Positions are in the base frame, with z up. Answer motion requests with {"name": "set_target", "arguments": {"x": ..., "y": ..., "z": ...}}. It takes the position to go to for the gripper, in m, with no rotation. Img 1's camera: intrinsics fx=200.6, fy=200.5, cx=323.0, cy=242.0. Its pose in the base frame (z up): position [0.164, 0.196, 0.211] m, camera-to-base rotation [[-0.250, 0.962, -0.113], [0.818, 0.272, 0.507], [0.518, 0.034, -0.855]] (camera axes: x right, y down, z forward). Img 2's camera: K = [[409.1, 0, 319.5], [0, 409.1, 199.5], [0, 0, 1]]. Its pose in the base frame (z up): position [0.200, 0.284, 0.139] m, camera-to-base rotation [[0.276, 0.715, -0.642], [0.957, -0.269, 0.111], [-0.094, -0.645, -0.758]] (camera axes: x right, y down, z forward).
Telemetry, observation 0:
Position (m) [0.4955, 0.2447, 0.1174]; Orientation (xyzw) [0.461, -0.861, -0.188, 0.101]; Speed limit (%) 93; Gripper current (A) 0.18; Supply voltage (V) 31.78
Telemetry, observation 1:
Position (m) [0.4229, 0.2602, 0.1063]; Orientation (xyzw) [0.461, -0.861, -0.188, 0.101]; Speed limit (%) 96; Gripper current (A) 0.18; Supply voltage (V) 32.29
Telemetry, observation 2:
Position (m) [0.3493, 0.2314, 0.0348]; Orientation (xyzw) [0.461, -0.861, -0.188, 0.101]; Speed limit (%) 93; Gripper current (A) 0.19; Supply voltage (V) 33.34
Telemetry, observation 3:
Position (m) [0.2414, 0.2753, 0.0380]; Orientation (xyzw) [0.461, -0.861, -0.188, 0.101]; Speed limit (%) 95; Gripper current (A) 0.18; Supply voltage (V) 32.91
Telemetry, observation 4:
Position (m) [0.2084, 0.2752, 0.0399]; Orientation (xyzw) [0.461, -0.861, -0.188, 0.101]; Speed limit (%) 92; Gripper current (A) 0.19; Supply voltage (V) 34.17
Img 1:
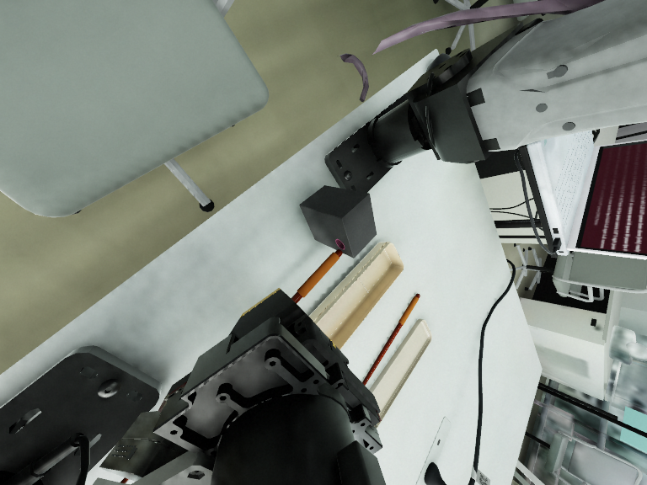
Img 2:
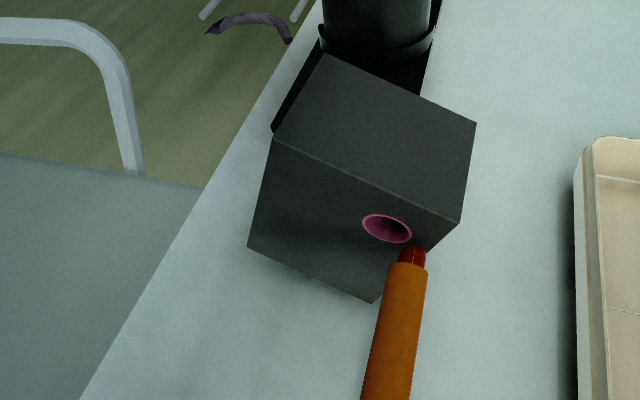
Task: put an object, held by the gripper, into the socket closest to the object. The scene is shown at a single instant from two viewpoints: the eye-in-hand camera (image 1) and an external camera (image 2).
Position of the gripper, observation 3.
[0.2414, 0.2753, 0.0380]
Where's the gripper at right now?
[0.2084, 0.2752, 0.0399]
